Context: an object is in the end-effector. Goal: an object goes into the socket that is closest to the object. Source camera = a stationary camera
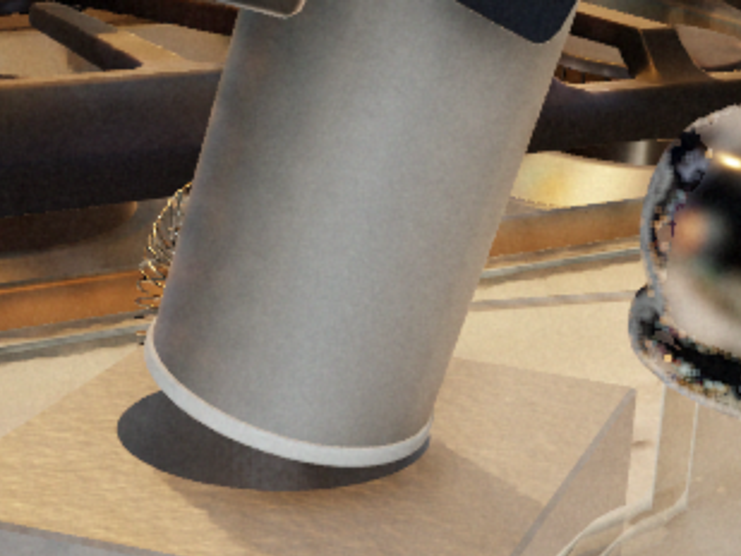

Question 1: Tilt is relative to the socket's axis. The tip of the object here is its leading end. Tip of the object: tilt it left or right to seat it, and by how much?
Right by 14°

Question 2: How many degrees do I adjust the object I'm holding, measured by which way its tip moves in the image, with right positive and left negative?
14°

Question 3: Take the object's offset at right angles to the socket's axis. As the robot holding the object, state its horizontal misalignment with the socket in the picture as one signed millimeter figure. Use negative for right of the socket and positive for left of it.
-1 mm

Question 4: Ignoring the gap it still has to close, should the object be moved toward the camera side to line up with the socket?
No

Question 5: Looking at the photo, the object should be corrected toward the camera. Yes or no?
No

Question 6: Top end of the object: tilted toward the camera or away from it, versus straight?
Toward
